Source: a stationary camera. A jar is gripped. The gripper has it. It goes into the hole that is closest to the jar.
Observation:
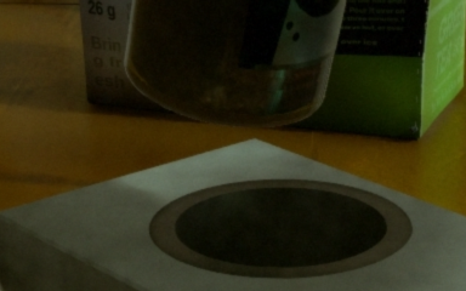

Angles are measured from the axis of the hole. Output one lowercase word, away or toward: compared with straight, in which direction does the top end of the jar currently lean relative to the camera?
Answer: toward
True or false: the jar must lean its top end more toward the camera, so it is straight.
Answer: False
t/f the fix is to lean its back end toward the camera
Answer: false
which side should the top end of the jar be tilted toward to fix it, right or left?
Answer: left
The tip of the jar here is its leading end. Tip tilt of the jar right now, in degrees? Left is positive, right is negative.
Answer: +11°
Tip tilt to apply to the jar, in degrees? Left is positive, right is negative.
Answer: -11°
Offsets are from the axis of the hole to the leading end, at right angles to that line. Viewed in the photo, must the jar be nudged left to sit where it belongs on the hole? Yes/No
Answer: No
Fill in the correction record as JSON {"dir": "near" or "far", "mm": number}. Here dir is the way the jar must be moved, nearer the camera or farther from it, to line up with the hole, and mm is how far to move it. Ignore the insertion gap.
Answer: {"dir": "near", "mm": 3.7}
